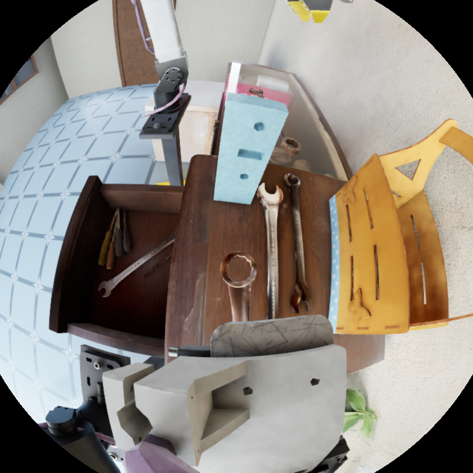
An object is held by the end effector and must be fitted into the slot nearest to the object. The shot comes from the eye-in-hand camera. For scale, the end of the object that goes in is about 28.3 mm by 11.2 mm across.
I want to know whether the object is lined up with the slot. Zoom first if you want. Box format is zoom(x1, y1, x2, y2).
zoom(100, 110, 390, 400)
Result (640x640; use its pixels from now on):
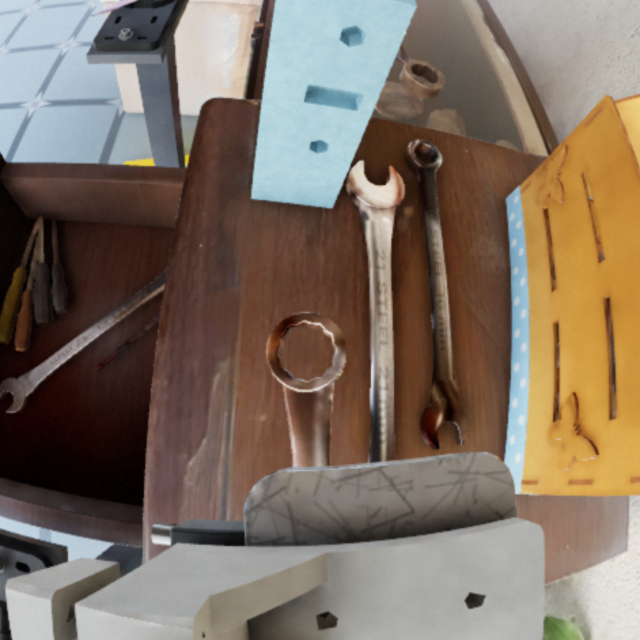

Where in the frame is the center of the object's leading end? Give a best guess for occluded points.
(305,313)

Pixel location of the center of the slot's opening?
(333,98)

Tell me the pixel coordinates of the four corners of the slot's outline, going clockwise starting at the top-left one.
(307,84), (364,94), (357,111), (303,102)

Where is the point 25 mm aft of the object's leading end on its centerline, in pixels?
(308,379)

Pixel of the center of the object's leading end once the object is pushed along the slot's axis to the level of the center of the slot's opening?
(313,97)

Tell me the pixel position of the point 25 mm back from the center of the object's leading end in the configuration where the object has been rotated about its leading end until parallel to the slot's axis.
(303,378)

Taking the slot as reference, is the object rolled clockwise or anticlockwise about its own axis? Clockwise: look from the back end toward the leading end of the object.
anticlockwise

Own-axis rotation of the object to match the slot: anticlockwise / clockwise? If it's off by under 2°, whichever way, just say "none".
clockwise

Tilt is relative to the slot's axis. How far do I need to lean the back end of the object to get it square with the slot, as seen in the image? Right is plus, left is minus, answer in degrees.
-4°

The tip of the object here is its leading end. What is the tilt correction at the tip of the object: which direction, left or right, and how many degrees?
Right, 4°

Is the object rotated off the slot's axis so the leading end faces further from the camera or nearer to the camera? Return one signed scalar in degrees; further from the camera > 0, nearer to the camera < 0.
-9
